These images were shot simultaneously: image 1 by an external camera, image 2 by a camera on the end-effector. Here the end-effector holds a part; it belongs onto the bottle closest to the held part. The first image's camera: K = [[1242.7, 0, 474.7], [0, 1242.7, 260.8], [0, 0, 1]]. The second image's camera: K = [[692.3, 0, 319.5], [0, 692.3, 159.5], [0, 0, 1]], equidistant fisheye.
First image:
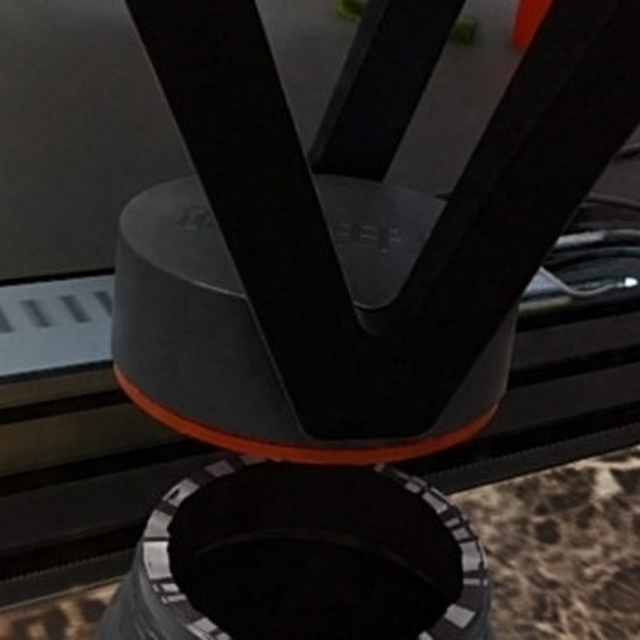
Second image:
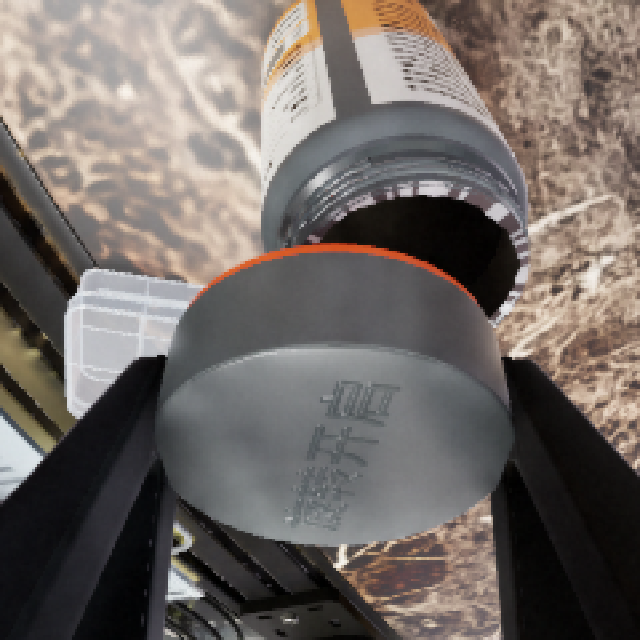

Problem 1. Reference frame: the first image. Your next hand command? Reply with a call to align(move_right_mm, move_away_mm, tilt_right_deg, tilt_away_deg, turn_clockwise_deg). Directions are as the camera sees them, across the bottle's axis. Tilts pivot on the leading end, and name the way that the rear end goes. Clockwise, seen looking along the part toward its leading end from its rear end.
align(4.5, -14.5, 1, -5, 0)

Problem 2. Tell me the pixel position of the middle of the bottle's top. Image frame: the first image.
(320, 546)

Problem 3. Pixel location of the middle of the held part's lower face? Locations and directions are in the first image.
(311, 367)

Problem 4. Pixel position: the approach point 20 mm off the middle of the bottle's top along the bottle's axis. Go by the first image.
(341, 412)

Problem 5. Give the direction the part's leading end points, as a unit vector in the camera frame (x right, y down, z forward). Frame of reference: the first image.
[-0.15, 0.93, 0.34]

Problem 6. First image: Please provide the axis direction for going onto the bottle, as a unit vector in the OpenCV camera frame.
[-0.18, 0.89, 0.41]

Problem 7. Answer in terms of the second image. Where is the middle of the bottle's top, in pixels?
(412, 284)

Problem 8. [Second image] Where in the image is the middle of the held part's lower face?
(334, 366)

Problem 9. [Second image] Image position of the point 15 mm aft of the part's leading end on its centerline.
(333, 444)

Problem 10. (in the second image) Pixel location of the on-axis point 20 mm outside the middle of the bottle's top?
(433, 369)

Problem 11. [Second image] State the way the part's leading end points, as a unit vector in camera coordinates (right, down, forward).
[0.02, -0.52, 0.85]

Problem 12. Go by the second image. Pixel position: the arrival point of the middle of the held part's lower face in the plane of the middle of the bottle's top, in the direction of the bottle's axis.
(326, 293)

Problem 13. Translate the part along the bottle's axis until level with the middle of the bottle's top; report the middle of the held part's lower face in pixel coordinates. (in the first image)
(296, 475)
